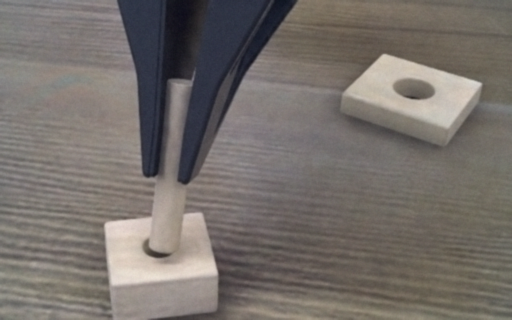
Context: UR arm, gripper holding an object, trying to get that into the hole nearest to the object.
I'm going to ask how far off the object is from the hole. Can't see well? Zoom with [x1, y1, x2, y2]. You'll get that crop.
[70, 120, 260, 310]
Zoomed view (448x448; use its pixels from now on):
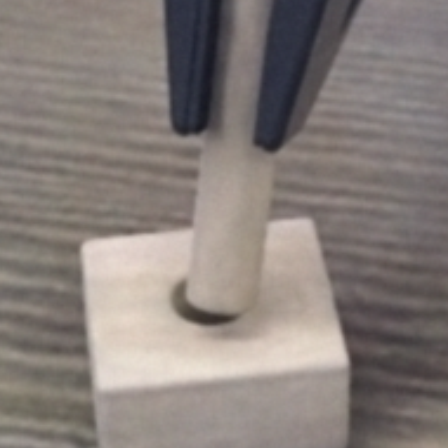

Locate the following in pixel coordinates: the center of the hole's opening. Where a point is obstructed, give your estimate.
(211, 295)

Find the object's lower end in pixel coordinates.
(221, 302)

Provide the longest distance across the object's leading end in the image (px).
73 px

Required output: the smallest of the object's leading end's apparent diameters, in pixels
27 px

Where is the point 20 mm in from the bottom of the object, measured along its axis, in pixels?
(239, 146)

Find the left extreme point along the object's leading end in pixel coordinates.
(185, 299)

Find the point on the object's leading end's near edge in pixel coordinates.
(223, 316)

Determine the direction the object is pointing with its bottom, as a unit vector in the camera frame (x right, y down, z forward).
[-0.13, 0.96, 0.25]

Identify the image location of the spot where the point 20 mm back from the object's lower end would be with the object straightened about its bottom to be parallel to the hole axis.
(219, 172)

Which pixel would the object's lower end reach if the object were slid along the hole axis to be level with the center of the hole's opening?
(221, 317)

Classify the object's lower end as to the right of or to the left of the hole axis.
Right

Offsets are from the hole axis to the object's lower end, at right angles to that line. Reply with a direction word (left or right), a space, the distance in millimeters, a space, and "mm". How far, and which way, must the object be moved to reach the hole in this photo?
left 1.2 mm

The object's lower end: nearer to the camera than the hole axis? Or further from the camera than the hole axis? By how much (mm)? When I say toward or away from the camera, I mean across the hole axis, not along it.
Nearer, 4.1 mm

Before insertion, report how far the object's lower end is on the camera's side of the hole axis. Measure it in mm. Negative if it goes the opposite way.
4.1

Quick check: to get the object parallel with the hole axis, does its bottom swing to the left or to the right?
Right

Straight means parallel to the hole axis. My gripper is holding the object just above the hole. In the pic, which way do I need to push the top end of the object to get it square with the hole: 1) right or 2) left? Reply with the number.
2

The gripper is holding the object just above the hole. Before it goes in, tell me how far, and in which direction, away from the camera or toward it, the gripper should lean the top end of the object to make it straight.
20 degrees, toward the camera

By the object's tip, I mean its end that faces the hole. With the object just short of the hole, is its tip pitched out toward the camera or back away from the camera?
Out toward the camera
